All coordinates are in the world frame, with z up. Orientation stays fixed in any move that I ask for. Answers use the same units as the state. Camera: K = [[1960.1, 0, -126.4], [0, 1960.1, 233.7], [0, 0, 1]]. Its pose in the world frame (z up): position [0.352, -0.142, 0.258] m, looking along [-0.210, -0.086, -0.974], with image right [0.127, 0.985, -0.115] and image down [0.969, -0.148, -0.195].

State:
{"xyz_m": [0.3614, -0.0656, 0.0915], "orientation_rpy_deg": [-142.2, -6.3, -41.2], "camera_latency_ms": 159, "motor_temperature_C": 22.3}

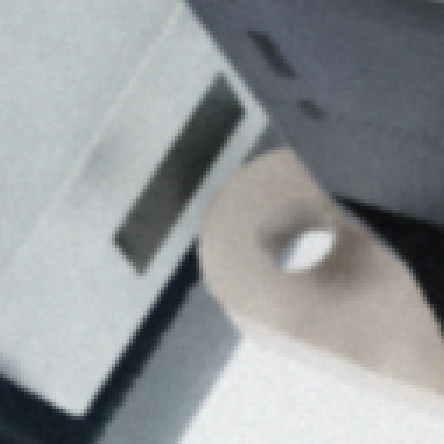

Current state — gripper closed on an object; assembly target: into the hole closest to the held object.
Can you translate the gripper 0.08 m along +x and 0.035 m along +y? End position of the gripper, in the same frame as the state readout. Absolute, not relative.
[0.4414, -0.0306, 0.0915]

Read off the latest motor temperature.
22.3 C

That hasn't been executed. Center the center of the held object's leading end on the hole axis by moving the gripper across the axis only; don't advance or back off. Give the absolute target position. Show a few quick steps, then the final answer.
Now at [0.3614, -0.0656, 0.0915]
Move by [-0.0016, 0.0006, 0.0013]
x: 0.3614 - 0.0016 = 0.3598
y: -0.0656 + 0.0006 = -0.0650
z: 0.0915 + 0.0013 = 0.0928
Final answer: [0.3598, -0.0650, 0.0928]
